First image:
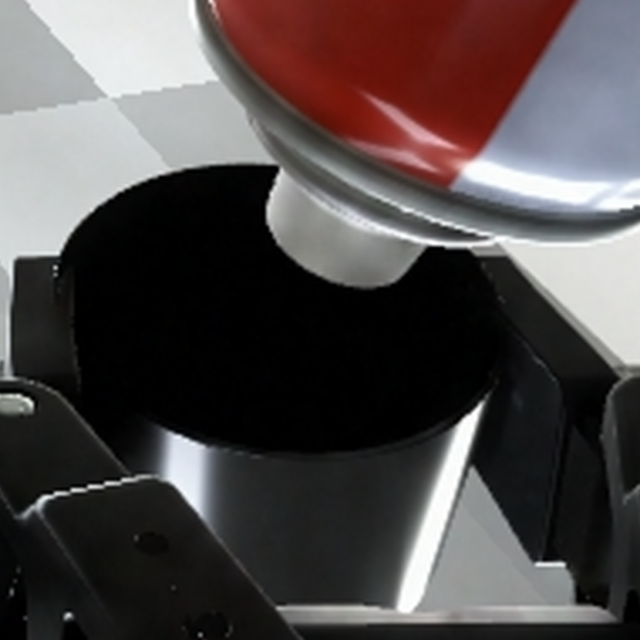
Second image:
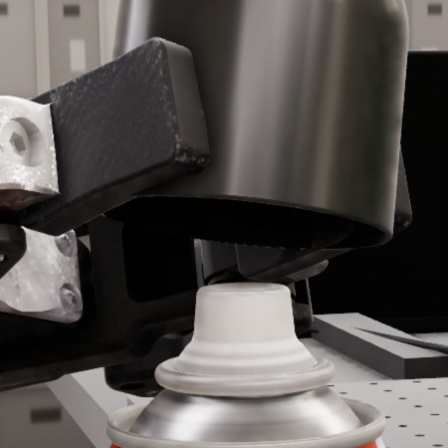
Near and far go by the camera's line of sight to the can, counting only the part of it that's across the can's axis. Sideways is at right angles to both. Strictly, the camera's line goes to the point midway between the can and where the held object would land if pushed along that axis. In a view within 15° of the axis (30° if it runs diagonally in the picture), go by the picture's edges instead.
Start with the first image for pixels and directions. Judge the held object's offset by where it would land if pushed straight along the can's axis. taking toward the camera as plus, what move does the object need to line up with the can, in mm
+0.9 mm
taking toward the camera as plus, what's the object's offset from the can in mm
-0.9 mm
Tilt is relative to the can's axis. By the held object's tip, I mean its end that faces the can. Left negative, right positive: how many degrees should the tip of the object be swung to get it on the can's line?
14°
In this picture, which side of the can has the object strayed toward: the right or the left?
It has strayed toward the left.
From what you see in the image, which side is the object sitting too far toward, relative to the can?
The left
